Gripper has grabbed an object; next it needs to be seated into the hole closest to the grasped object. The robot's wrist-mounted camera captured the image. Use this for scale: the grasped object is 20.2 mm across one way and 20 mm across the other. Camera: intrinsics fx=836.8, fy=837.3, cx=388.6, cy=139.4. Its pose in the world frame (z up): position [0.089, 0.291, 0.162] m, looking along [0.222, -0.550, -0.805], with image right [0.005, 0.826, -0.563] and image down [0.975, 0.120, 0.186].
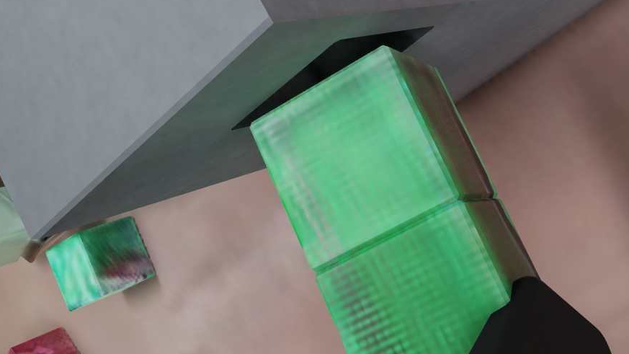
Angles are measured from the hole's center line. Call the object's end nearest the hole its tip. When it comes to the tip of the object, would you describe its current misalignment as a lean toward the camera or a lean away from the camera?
Away
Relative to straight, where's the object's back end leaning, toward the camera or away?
It's leaning toward the camera.
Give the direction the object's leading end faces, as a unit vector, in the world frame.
[-0.82, -0.56, -0.09]
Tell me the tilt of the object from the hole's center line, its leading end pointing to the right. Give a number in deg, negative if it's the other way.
4
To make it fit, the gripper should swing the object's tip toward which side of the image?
Left
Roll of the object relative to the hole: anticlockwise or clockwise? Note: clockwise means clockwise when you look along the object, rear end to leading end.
Clockwise
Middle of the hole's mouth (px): (334, 77)
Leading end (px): (346, 93)
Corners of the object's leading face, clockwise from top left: (246, 124), (384, 42), (436, 65), (316, 133)
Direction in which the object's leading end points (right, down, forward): [-0.42, -0.89, 0.20]
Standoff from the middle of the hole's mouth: 2.8 mm
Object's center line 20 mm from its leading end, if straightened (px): (421, 228)
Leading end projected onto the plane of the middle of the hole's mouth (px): (336, 74)
